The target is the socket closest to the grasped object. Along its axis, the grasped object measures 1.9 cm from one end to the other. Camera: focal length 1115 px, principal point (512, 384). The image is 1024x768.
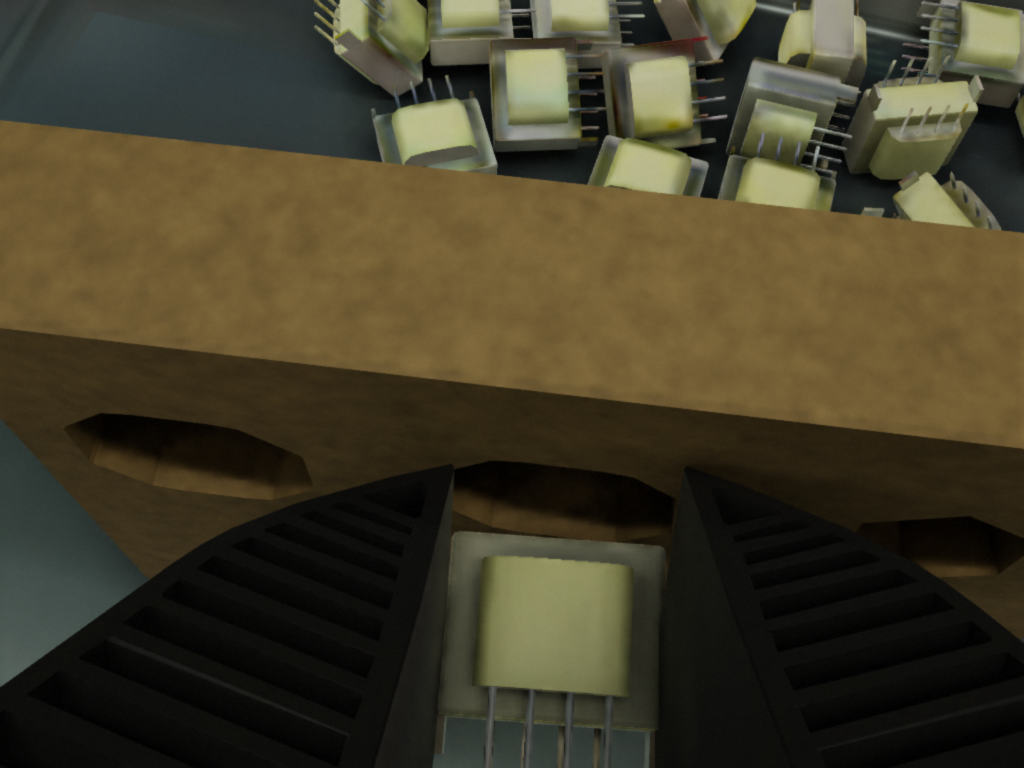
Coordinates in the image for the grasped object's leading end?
(557, 543)
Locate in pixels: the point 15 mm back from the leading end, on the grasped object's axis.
(546, 729)
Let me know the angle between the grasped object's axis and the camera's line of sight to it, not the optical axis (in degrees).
80 deg
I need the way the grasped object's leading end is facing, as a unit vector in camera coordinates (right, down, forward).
[0.07, -0.95, 0.30]
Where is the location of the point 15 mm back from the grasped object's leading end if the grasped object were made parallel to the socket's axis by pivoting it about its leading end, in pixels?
(537, 725)
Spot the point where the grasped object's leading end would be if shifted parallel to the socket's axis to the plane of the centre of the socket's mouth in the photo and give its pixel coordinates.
(561, 505)
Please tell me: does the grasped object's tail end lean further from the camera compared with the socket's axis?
yes
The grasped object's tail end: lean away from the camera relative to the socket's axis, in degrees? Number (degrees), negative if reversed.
9
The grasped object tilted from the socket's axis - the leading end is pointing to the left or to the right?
left
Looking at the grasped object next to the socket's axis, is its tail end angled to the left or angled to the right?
right
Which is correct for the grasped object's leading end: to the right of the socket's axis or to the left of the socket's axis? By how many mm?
right, 0.4 mm
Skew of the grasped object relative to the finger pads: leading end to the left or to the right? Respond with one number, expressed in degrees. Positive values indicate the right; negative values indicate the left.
1
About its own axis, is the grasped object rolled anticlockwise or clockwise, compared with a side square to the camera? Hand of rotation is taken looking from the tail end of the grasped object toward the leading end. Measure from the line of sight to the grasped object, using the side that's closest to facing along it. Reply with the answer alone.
clockwise
